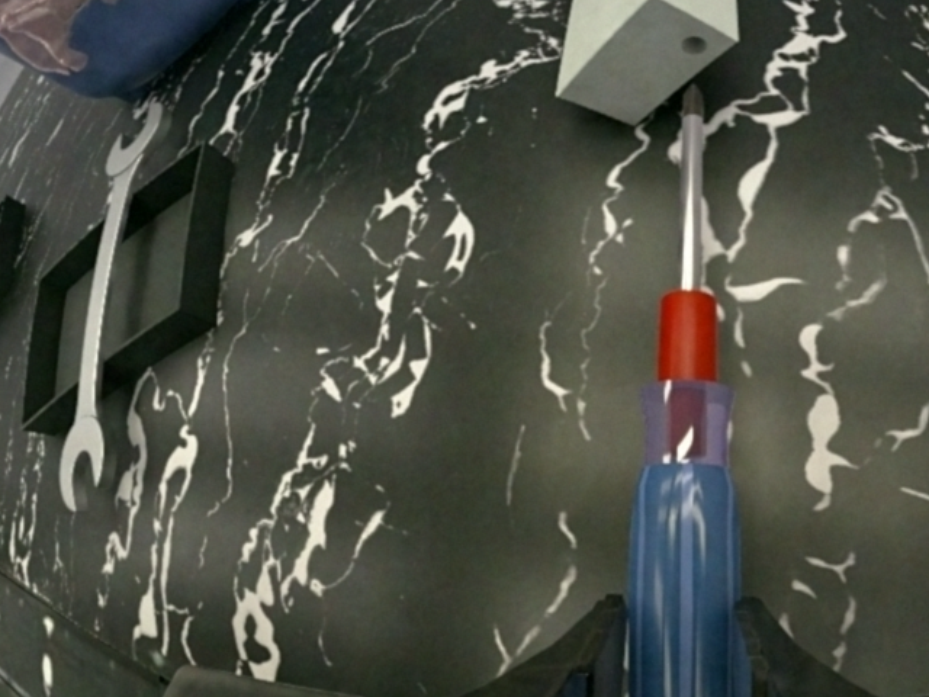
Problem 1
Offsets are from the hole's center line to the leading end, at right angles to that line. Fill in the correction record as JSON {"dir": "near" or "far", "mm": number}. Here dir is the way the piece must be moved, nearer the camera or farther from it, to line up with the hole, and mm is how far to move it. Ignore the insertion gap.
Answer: {"dir": "near", "mm": 5.3}
